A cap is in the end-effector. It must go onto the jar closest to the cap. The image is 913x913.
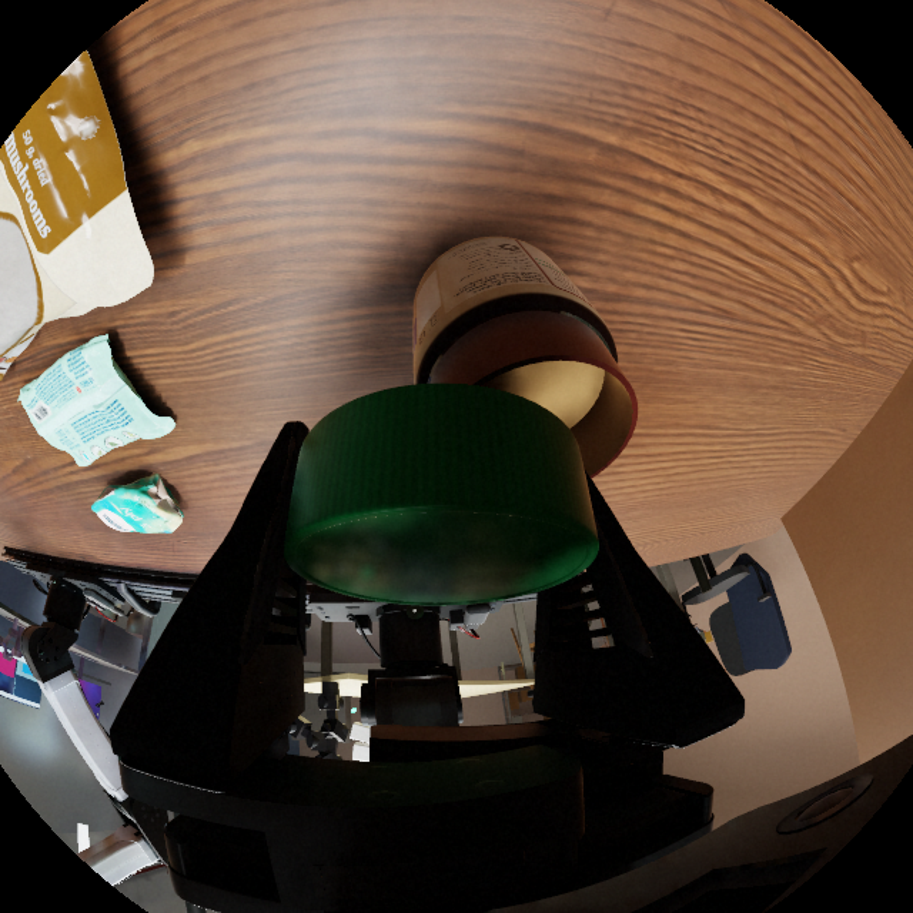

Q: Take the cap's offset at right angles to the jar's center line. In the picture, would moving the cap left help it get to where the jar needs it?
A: No
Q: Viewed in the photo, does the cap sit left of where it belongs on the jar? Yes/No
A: Yes
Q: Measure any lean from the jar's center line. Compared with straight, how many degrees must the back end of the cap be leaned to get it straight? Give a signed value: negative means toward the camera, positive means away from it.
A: -5°
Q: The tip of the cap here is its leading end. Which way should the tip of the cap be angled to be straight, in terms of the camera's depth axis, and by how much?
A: Away from the camera, 5°
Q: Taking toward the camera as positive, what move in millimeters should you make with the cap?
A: -8.3 mm
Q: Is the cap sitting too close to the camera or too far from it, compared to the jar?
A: Too close
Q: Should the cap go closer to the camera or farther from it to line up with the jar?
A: Farther
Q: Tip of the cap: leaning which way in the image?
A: Right
